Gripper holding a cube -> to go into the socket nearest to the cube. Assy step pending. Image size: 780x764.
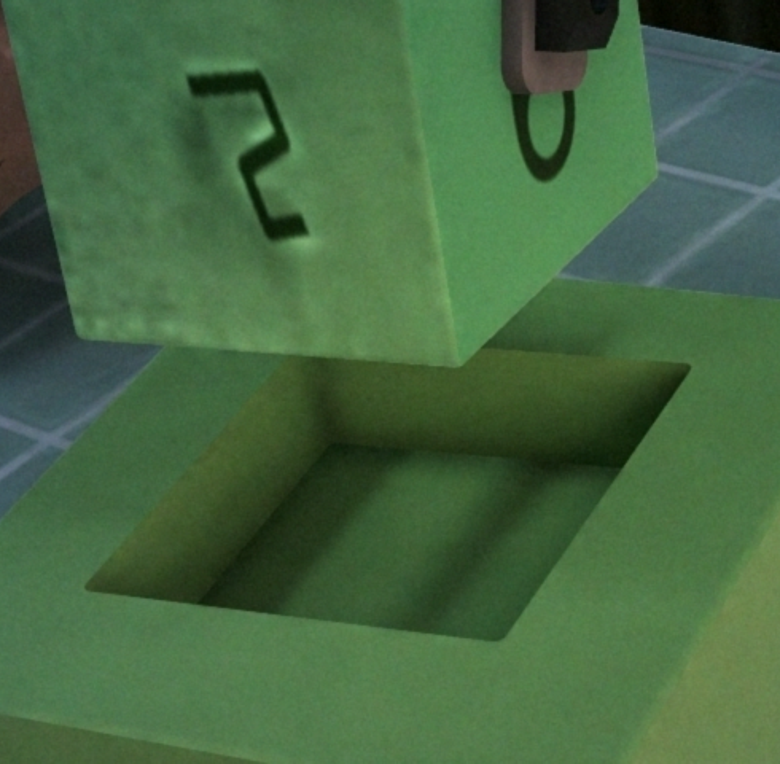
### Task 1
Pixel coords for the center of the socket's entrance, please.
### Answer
(397, 473)

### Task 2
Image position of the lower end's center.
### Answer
(377, 257)

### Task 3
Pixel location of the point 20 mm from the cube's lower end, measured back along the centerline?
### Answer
(357, 142)

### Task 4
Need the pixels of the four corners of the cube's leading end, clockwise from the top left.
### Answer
(73, 341), (313, 155), (661, 178), (454, 380)

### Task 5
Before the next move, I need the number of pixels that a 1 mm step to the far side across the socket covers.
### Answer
3.4

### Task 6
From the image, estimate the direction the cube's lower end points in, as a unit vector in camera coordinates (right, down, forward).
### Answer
[0.12, 0.89, 0.44]

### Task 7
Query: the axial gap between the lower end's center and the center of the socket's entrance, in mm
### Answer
33.0

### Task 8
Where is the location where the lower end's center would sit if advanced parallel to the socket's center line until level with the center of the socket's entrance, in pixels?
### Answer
(413, 426)

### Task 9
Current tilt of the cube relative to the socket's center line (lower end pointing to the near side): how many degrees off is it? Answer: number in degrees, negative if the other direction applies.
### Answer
6

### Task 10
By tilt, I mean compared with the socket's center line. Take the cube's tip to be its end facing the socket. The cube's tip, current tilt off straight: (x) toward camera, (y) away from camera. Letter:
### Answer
x

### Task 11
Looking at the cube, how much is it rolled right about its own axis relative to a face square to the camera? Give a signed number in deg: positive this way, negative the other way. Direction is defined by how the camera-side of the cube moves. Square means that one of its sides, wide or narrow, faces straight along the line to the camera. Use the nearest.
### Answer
-33

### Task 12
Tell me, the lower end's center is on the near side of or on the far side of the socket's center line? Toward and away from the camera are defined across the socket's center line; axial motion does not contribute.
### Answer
Far side

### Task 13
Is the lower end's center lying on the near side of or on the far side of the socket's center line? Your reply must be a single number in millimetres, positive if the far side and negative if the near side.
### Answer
12.9

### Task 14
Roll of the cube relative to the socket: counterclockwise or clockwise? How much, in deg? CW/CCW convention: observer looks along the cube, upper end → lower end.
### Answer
1° clockwise

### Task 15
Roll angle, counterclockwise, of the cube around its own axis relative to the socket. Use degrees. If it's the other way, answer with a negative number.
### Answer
-1

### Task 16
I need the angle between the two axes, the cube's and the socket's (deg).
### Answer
6
